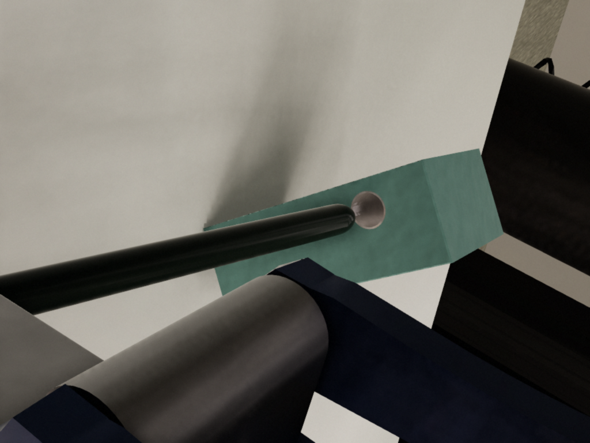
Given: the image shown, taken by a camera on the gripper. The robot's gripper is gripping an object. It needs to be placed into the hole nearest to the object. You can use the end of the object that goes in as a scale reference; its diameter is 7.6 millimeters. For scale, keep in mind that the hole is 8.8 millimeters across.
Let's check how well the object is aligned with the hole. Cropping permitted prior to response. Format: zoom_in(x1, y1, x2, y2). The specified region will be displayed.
zoom_in(280, 140, 410, 270)
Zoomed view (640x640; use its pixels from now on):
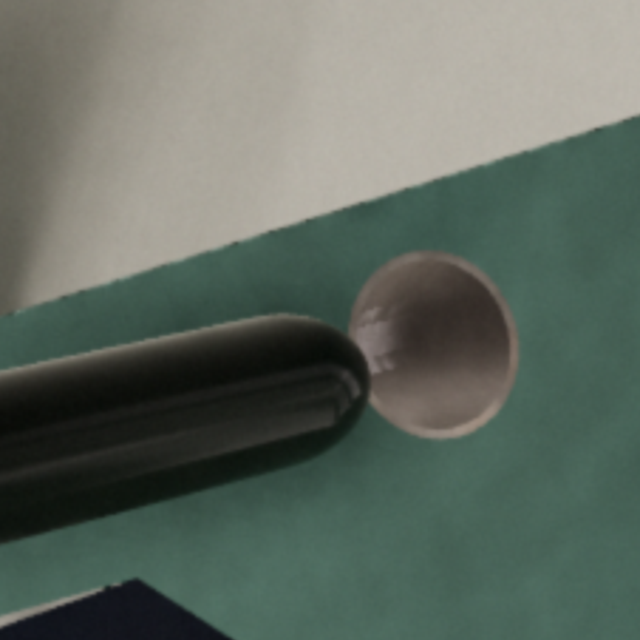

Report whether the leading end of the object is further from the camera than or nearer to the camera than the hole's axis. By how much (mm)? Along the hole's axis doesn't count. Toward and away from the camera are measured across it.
2 mm further

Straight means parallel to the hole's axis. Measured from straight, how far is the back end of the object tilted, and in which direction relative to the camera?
8.2°, away from the camera

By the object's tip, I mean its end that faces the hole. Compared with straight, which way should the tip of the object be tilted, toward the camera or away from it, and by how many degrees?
Away from the camera, 8.2°
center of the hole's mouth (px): [432, 345]
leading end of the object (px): [349, 374]
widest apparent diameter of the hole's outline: 172 px
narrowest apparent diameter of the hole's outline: 151 px
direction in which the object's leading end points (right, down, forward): [0.65, -0.15, 0.74]
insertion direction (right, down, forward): [0.53, -0.15, 0.83]
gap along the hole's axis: 5 mm
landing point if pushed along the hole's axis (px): [398, 359]
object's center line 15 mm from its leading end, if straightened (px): [200, 419]
